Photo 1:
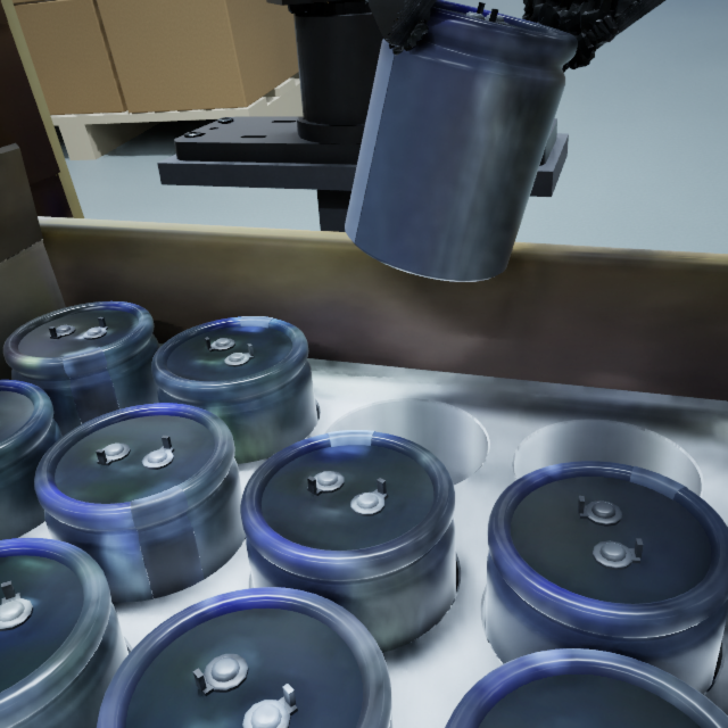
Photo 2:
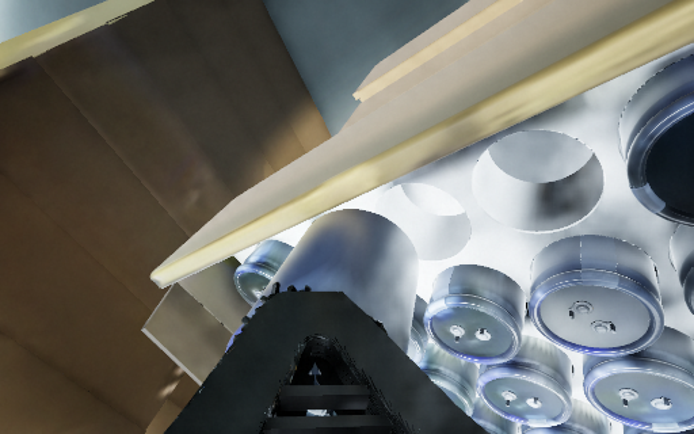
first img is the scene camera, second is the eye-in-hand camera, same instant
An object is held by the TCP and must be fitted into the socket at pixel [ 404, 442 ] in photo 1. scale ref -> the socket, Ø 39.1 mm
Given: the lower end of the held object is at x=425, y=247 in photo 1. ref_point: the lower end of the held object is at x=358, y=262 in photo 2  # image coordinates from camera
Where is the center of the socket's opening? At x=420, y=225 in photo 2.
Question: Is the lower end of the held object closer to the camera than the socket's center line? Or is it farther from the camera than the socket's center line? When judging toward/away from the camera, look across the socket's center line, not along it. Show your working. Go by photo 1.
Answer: Photo 1: leading end at x=425, y=247, socket at x=404, y=442
Photo 2: leading end at x=358, y=262, socket at x=420, y=225
Let g be the gap along the axis, d the offset away from photo 1's camera, and s the offset to the right in photo 1
s ≈ 6.3 mm
In photo 1 it looks 44.4 mm out along the axis: 0.82 g + 0.57 d - 0.01 s = 44.4
In photo 2 it looks -12.9 mm across the axis (right is positive): -0.92 d + 0.4 s = -12.9
Solving: g = 42.6 mm, d = 16.8 mm
Final answer: Farther
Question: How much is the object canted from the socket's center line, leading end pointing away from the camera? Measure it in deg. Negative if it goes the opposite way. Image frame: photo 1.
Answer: 0
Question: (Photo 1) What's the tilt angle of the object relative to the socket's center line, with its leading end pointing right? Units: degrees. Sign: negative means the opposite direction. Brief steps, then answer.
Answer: Leading end at x=425, y=247
50 mm back along its center line: x=485, y=14
If it were straight, that would be at x=419, y=9
The difference has a component of 66.2 px right
At about 5.06 px/mm, that's 66.2 / 5.06 = 13.1 mm
Its back end leans asin(13.1 / 50) = 15° that way, so its leading end points left
Final answer: -15
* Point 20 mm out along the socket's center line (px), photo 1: x=401, y=368
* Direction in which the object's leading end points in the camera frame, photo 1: [-0.20, 0.85, 0.48]
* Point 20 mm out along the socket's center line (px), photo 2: x=405, y=257
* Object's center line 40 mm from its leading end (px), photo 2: x=320, y=356
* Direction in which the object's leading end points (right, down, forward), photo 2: [0.24, -0.44, 0.86]
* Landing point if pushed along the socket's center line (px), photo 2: x=399, y=189
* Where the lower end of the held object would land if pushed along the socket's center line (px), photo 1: x=428, y=404
